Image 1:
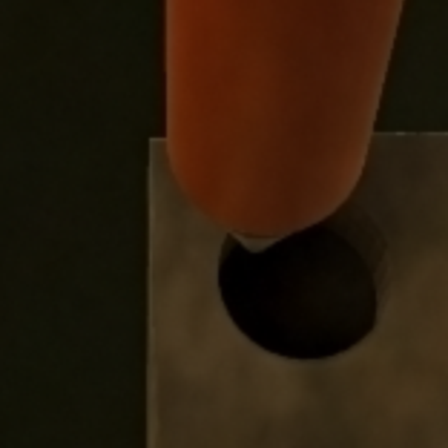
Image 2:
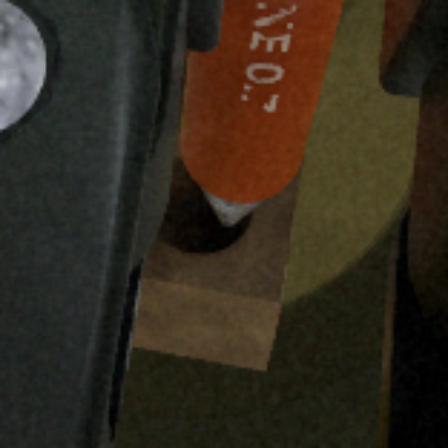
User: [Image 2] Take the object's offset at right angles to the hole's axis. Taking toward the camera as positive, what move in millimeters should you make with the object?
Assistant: -2.2 mm
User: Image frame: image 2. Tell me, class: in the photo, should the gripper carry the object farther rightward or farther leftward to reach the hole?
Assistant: It should carry it farther leftward.
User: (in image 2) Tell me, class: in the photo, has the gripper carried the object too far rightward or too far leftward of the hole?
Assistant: It has carried it too far rightward.
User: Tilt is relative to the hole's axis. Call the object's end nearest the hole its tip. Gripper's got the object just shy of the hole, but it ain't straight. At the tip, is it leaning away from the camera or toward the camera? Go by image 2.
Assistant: Away
